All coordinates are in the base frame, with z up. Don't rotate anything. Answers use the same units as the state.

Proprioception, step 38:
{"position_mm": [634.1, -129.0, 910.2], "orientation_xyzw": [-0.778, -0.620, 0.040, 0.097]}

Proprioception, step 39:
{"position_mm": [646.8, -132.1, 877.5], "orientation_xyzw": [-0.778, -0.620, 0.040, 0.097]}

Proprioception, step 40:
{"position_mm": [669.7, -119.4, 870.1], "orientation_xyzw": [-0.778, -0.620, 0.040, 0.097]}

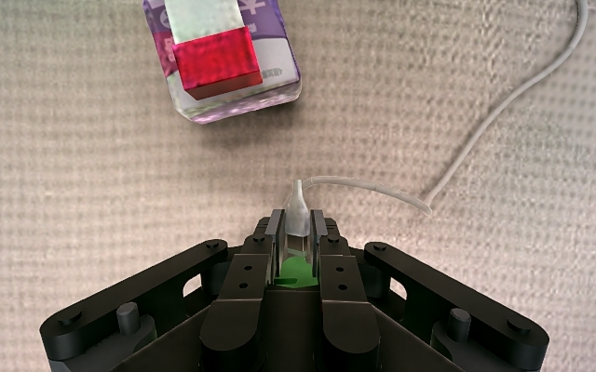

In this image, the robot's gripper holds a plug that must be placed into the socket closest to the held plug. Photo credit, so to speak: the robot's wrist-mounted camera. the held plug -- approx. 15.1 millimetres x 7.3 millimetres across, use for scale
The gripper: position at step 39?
[646.8, -132.1, 877.5]
